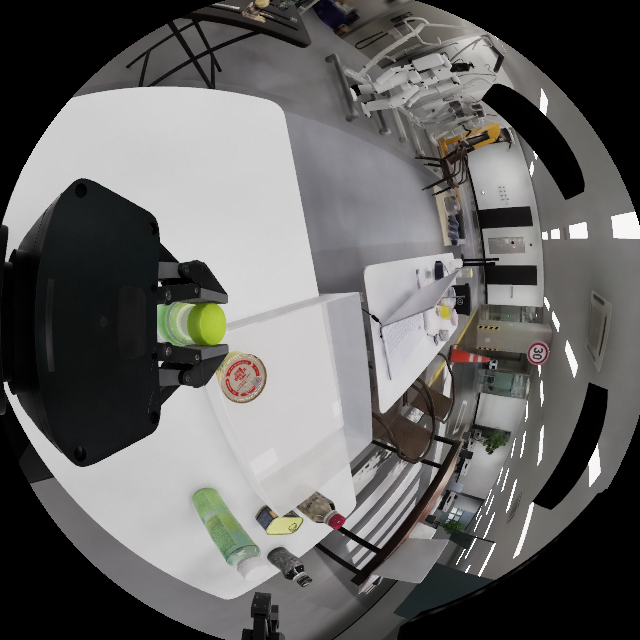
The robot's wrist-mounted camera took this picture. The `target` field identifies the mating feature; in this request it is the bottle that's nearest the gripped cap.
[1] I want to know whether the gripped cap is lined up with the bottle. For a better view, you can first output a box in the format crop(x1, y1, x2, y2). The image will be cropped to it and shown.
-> crop(140, 270, 240, 370)
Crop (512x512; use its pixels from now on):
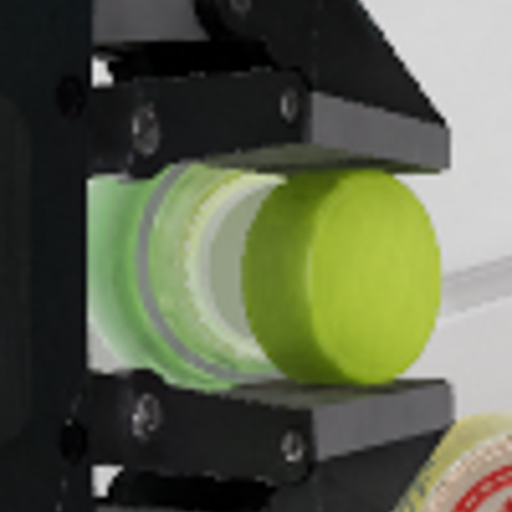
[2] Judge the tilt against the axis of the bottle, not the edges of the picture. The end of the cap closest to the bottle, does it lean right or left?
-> It leans left.
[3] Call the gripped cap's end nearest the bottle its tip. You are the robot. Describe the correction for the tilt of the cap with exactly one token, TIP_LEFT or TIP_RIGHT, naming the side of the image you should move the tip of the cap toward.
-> TIP_RIGHT
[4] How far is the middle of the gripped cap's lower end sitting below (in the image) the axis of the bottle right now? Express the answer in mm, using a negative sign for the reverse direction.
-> 0.7
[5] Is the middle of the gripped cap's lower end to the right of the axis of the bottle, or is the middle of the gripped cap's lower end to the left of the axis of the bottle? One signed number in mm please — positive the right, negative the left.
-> 1.8
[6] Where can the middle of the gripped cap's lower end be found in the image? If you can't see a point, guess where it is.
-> x=318, y=277
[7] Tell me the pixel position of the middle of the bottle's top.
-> x=289, y=268
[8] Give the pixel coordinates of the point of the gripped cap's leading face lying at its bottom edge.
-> x=327, y=384
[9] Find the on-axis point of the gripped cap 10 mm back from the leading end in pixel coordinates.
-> x=368, y=277
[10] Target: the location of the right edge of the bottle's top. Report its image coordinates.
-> x=369, y=263
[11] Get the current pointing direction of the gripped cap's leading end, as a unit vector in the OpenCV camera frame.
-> [-0.96, 0.02, 0.27]
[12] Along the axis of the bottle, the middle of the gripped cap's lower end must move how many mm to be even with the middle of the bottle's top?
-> Hard to tell from nearly end-on: about 4 to 24 mm. A look from the side would help.
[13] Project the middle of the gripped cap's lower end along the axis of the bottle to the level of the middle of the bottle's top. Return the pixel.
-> x=301, y=272
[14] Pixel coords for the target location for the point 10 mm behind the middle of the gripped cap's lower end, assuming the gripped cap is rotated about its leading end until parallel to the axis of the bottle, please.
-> x=336, y=283
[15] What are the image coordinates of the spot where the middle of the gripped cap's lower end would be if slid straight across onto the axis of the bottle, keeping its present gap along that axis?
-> x=306, y=274
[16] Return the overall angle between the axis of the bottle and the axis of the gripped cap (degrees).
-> 31.0°
